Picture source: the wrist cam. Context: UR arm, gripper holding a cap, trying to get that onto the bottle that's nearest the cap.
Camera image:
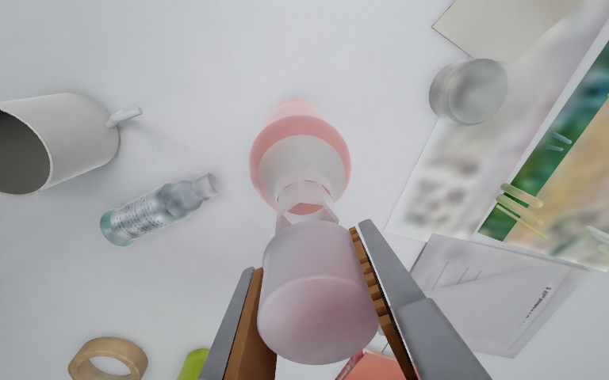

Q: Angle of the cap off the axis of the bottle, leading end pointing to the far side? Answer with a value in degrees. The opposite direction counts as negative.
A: 0

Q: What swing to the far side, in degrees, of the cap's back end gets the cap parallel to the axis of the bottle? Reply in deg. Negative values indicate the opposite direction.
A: 0

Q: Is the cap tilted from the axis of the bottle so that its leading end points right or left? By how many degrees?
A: Right, 1°

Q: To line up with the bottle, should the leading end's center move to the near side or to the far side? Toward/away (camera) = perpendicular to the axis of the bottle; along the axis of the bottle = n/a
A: Near side
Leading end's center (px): (313, 264)
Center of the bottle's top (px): (306, 228)
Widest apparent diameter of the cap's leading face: 102 px
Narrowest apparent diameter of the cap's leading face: 82 px
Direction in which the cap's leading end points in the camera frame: [-0.03, -0.40, 0.92]
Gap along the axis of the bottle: 19.0 mm
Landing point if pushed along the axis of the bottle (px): (309, 232)
